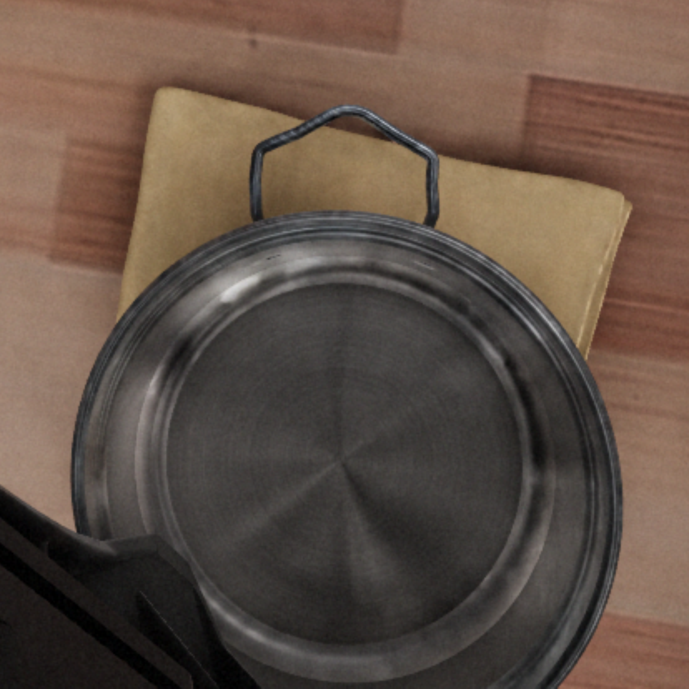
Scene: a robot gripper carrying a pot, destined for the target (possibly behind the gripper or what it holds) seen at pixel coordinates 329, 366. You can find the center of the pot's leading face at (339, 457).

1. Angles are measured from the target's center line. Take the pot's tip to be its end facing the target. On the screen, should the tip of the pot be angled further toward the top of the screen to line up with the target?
Yes
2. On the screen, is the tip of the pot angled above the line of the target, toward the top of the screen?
No
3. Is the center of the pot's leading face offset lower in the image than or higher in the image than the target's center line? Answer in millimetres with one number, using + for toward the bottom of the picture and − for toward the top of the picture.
18.7
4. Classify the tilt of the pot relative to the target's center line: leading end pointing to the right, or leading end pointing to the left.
Right
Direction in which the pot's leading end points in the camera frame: [0.10, 0.10, 0.99]
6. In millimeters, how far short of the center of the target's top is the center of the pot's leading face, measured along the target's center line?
Hard to tell when looking along the axis: roughly 3 to 24 mm. A look from the side would help.
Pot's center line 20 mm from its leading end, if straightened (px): (342, 480)
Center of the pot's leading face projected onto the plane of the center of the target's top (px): (339, 450)
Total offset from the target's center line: 18.9 mm
